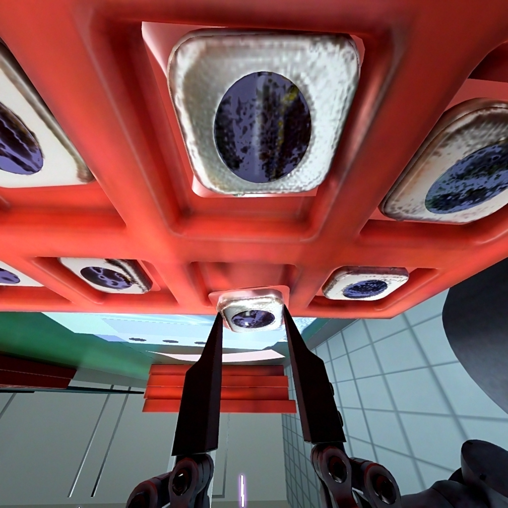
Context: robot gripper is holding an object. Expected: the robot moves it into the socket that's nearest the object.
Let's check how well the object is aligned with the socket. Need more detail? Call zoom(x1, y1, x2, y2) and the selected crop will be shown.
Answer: zoom(120, 170, 370, 420)
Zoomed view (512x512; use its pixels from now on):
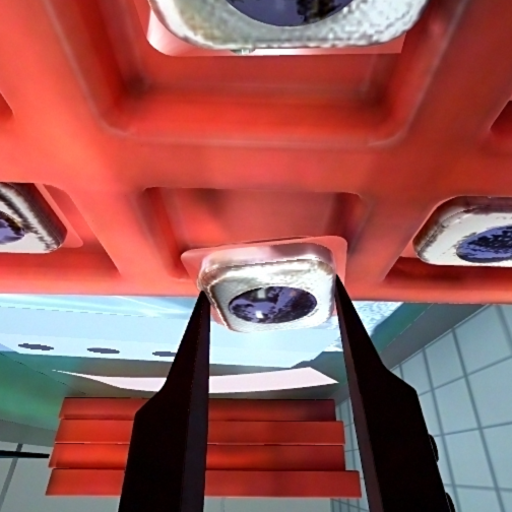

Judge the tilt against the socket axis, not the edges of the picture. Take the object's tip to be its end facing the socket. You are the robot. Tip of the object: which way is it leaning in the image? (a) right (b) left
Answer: b

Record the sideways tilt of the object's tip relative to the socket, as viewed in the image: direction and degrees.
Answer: Left, 3°
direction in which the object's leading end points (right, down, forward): [-0.05, -0.73, 0.68]

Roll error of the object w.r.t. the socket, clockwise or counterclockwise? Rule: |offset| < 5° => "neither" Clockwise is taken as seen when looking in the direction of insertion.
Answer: counterclockwise

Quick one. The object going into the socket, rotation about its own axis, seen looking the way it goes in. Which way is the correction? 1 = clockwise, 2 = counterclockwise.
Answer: 1
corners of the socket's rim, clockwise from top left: [132, 186], [372, 194], [331, 285], [171, 281]
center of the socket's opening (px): [253, 246]

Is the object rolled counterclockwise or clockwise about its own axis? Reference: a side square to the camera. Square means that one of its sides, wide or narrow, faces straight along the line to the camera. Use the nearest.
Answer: counterclockwise

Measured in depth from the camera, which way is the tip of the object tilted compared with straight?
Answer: Away from the camera

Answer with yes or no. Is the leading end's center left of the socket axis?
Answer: no
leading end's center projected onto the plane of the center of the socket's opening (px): [271, 259]

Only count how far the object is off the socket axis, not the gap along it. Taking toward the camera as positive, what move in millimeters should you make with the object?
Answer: 9 mm

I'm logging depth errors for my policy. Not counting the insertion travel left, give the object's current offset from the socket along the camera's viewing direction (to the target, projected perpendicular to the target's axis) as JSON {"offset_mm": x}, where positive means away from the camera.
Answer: {"offset_mm": 9}
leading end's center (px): [271, 275]
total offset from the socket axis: 10 mm
